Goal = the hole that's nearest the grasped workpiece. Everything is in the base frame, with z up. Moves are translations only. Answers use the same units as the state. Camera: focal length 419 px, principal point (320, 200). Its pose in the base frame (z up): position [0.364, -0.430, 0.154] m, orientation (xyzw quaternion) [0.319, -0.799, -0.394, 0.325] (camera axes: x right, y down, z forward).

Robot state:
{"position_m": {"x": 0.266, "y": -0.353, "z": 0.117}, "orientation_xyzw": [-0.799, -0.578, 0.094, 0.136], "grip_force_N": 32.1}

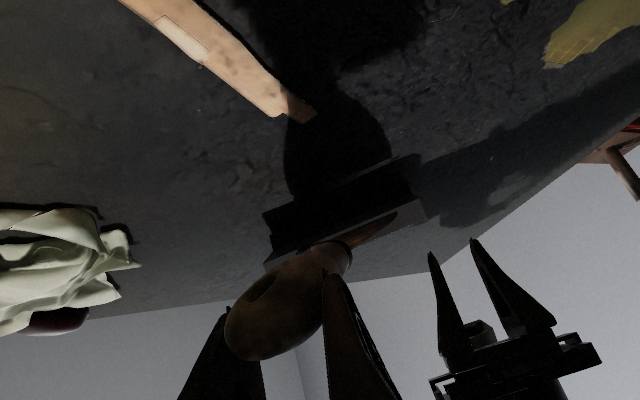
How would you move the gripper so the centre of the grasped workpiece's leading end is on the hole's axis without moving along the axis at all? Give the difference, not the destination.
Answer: {"x": 0.000, "y": 0.000, "z": 0.000}
